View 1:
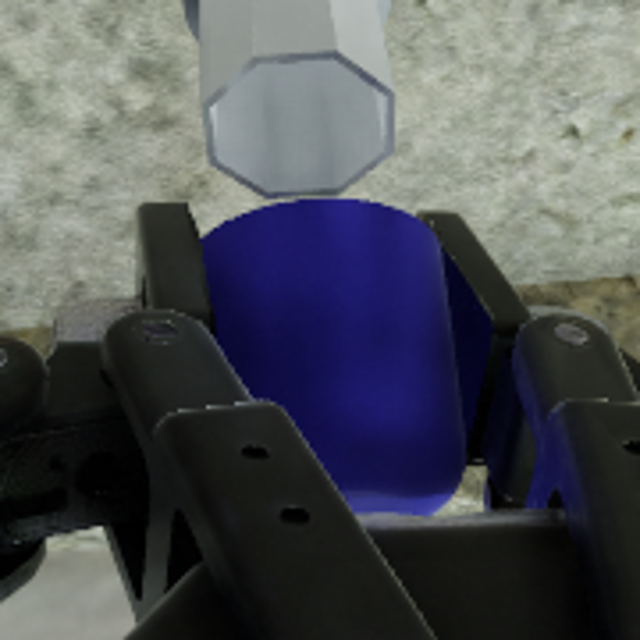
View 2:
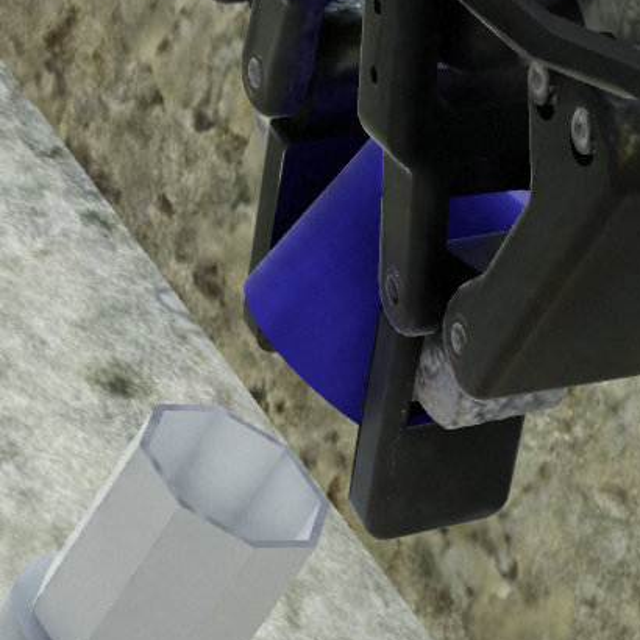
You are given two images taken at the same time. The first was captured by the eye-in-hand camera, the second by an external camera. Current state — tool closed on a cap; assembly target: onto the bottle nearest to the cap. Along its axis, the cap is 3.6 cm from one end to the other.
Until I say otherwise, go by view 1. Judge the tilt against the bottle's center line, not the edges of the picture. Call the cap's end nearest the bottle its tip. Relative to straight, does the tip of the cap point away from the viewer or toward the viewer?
toward
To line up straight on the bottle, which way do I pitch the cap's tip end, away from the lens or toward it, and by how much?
Away from the lens, 13°
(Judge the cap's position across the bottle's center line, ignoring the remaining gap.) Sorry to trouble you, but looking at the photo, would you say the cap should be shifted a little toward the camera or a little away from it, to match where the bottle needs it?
toward
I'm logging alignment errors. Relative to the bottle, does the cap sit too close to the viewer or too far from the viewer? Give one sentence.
It sits too far from the viewer.
